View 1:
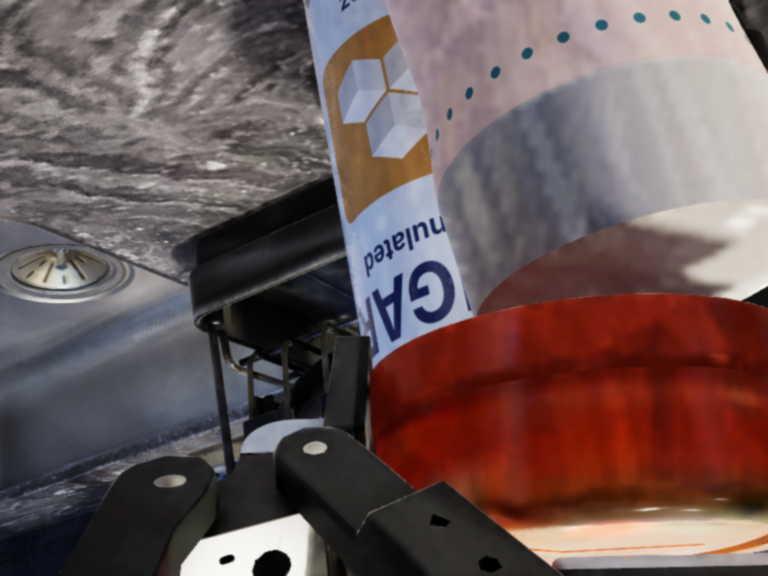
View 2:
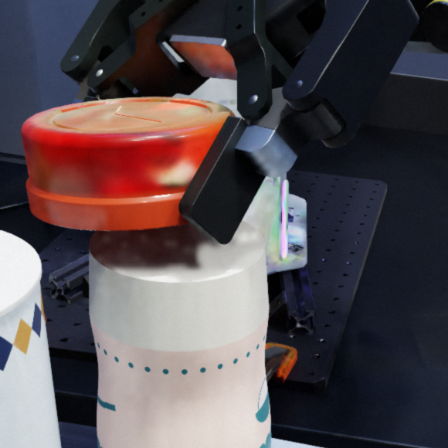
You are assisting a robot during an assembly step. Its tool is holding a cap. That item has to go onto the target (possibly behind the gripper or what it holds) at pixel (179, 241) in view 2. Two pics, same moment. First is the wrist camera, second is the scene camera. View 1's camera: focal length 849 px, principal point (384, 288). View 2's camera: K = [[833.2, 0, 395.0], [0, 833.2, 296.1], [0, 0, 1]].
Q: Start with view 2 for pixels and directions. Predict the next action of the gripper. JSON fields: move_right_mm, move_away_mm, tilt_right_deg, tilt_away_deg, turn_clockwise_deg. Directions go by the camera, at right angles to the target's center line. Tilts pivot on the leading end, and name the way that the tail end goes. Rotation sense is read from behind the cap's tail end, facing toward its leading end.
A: {"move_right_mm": 12.1, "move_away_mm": -10.0, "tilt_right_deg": 3, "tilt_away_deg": -7, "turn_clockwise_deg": 0}

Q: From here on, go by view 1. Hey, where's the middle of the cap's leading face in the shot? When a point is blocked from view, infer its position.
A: (575, 375)

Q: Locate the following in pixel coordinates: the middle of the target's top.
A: (641, 289)

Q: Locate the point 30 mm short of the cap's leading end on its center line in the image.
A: (599, 547)

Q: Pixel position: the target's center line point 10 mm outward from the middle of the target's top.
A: (657, 339)

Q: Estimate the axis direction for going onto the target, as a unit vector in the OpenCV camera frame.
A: [-0.17, -0.90, 0.40]

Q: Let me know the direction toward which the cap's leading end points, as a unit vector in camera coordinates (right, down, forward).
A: [-0.04, -0.91, 0.42]

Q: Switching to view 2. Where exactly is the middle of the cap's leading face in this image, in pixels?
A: (142, 198)

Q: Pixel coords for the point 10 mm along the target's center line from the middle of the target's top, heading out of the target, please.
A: (178, 216)

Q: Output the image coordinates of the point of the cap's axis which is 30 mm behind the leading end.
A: (132, 115)

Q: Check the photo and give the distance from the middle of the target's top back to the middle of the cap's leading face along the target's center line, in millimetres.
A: 13.0 mm

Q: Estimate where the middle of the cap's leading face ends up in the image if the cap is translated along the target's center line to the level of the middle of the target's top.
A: (144, 230)

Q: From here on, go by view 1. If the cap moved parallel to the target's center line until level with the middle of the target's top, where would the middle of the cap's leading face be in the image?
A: (557, 310)
